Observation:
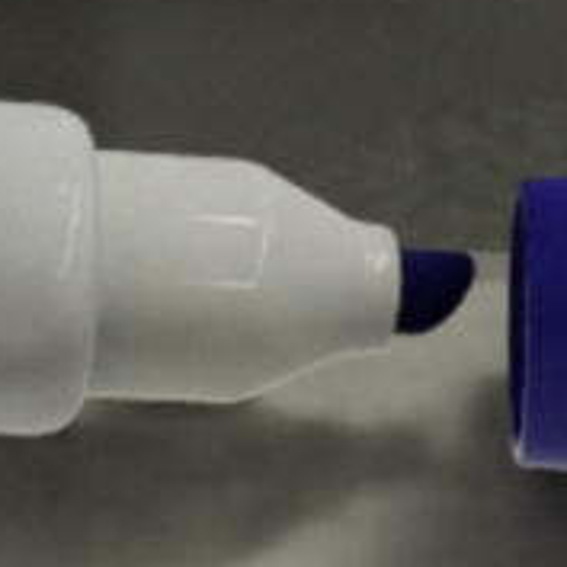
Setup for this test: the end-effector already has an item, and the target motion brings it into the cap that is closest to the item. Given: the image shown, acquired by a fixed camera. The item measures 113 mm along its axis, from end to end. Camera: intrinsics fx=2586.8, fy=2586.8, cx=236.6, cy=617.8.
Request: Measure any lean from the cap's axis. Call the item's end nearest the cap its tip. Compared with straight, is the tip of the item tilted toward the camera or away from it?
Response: The tip is tilted 15° away from the camera.
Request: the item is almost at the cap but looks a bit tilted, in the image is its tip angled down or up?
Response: its tip is angled down.
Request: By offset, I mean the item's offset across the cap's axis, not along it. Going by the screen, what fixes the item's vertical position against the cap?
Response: Bring it lower
